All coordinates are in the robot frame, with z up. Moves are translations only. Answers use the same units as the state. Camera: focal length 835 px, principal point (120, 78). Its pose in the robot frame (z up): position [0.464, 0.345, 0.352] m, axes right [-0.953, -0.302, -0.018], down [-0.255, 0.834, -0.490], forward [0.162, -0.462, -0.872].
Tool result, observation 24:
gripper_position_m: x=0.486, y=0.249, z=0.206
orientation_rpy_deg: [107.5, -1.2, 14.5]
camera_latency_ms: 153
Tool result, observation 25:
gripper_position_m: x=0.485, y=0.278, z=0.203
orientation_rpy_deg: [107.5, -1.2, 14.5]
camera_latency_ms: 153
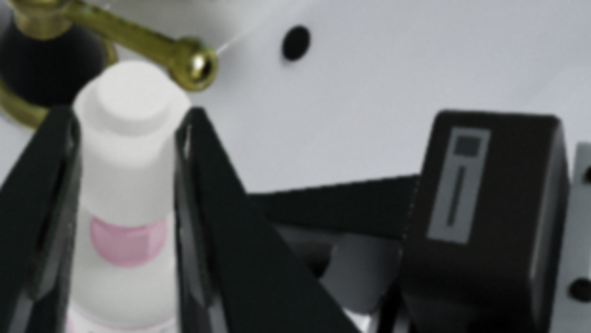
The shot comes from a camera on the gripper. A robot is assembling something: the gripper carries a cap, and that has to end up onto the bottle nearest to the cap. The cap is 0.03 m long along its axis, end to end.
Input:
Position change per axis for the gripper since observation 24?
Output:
x=-0.001, y=0.029, z=-0.003
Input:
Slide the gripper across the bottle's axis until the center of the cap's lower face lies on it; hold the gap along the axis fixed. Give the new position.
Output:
x=0.487, y=0.275, z=0.203
